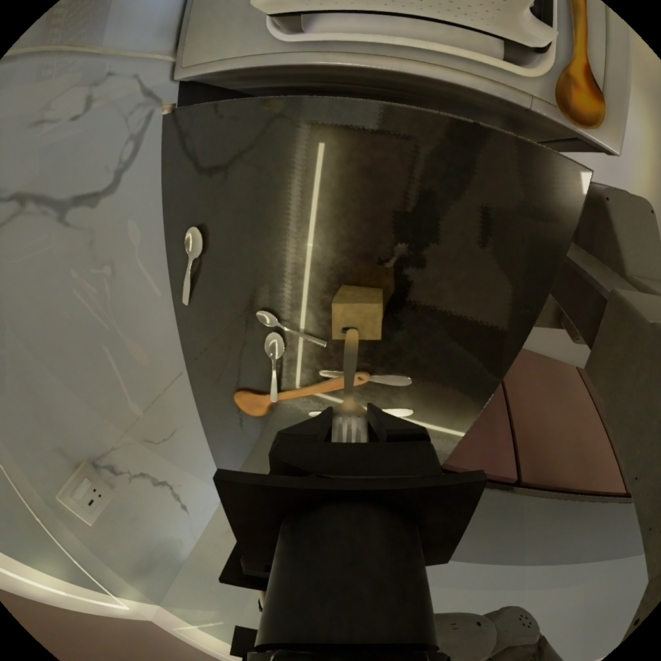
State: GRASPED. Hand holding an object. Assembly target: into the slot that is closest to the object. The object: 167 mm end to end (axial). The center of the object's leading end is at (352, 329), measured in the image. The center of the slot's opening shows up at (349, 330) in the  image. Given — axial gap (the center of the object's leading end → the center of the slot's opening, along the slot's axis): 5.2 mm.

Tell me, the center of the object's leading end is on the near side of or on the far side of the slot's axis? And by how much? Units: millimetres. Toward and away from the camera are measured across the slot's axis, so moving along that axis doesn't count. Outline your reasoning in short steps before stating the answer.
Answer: Leading end at (352, 329), slot at (349, 330)
Gap along the axis ≈ 5.2 mm
Pushed straight in, it lands at (352, 327)
Its miss has a component of 2.8 px to the near side
Scale that way ≈ 0.89 px/mm
Offset = 2.8 / 0.89 = 3.1 mm
Answer: near side, 3.1 mm
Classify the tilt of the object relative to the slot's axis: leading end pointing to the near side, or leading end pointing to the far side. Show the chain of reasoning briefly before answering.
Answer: If it were straight, the object would be seen about 17° from end-on
It's seen about 30° from end-on
Its back end leans 30 - 17 = 13° to the far side, so its leading end points to the near side
Answer: near side
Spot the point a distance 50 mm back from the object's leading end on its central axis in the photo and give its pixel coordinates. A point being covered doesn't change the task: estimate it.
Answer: (351, 356)
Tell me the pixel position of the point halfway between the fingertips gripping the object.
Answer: (349, 412)
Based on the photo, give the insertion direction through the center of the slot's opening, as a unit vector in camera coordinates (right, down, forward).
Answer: [0.08, -0.30, 0.95]
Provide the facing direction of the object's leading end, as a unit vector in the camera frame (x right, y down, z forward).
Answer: [0.08, -0.50, 0.86]
